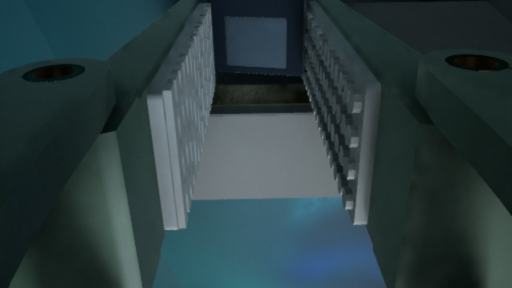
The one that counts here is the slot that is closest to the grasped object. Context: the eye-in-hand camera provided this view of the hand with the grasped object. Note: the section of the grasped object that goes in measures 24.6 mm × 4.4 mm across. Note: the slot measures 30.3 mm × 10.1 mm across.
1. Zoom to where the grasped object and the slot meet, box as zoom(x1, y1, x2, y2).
zoom(140, 0, 360, 220)
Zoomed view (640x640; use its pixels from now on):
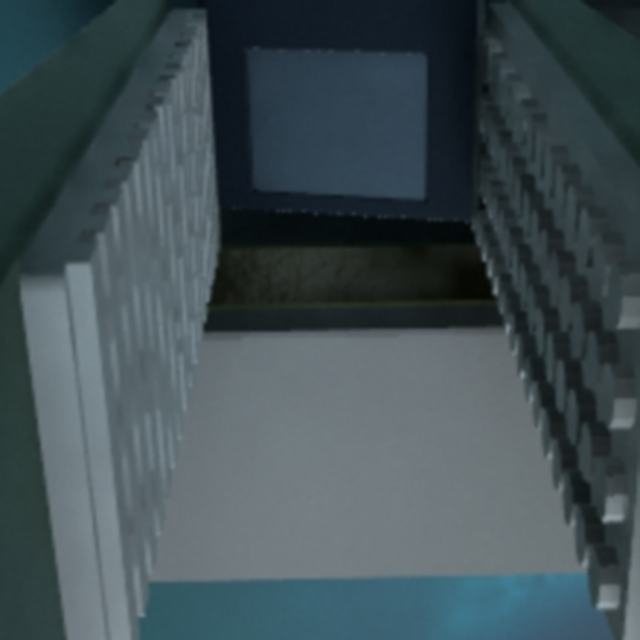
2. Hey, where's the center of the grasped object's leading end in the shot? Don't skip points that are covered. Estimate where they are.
(343, 207)
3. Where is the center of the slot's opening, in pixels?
(351, 274)
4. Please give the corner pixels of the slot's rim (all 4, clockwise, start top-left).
(196, 249), (502, 244), (515, 299), (189, 305)
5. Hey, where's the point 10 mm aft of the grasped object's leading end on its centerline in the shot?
(341, 98)
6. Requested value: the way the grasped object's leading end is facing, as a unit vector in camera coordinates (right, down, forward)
[0.02, 0.90, 0.44]
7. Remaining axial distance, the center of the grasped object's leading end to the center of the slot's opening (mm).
7 mm
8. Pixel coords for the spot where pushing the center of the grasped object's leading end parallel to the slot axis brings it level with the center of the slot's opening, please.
(344, 276)
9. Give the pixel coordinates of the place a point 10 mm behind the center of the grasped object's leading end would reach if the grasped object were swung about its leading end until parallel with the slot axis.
(343, 105)
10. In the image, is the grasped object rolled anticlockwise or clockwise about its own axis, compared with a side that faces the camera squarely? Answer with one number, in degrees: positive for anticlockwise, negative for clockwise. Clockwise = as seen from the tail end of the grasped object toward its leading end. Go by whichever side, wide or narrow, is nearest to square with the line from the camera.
-14.4
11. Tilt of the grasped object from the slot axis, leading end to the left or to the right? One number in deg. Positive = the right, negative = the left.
0.8
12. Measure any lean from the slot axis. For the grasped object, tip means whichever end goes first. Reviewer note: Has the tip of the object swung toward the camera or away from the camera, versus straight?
The tip has swung 11.4° toward the camera.
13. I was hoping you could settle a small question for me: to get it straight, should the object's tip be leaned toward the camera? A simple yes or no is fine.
No
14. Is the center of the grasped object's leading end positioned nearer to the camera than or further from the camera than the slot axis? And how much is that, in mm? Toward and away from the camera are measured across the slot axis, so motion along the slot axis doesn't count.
0 mm
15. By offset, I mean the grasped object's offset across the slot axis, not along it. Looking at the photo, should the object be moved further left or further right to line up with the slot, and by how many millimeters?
Further right, 1 mm
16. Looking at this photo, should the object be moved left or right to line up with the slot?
It should be moved right.
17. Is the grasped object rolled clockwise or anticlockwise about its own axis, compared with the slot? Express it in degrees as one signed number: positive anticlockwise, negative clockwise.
-15.4
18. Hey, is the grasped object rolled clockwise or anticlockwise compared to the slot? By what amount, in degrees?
clockwise, 15.4 deg
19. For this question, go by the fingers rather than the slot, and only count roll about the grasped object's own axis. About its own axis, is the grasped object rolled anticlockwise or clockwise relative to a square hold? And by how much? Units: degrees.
clockwise, 15.0 deg
